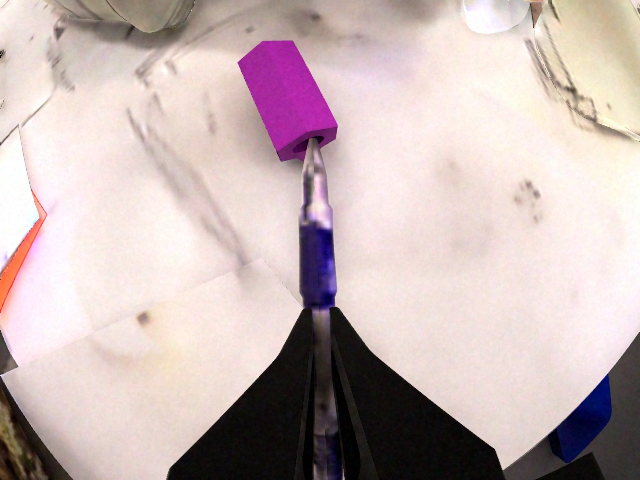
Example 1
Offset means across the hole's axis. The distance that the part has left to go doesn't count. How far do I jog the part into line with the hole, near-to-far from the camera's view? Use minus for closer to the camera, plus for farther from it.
+6.2 mm
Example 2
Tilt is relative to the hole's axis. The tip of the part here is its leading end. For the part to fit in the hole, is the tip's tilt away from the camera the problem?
Yes
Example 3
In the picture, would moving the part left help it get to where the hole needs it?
Yes
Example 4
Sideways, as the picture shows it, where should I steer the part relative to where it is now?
Further left
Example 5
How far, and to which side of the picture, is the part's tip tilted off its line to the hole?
21° to the right
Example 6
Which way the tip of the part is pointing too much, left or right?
It points too much to the right.
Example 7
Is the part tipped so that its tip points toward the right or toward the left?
Its tip points toward the right.
